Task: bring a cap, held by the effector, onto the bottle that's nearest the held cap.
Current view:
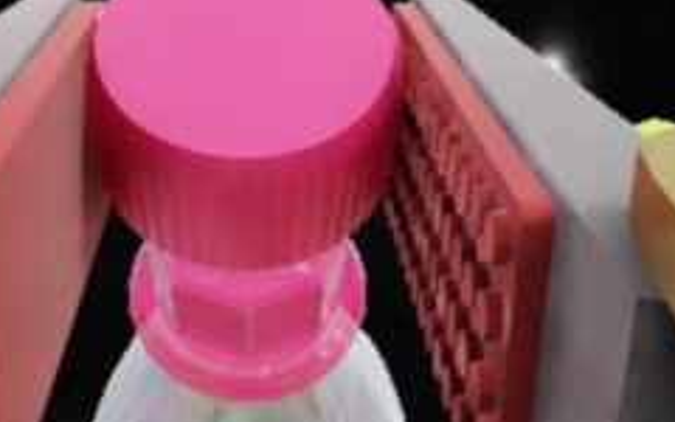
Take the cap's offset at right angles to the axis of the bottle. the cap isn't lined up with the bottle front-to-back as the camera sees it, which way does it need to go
back, away from the camera

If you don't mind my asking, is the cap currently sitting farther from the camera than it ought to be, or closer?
closer

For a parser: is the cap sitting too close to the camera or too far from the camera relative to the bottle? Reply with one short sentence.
It is too close to the camera.
